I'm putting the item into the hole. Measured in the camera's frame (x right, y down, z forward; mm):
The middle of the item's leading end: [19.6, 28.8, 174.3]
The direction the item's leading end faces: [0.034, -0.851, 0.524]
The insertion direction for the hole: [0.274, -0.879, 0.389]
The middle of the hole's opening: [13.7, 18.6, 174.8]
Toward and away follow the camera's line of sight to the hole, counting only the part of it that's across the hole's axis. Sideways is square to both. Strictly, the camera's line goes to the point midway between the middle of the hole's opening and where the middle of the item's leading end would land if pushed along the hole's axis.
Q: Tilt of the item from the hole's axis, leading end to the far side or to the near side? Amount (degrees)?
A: far side, 8°
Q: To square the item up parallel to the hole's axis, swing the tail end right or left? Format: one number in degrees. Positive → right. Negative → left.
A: -14
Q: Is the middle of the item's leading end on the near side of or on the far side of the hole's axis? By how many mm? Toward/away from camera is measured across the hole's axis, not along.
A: far side, 3.8 mm
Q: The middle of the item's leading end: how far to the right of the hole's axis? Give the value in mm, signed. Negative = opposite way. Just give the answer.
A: 8.3
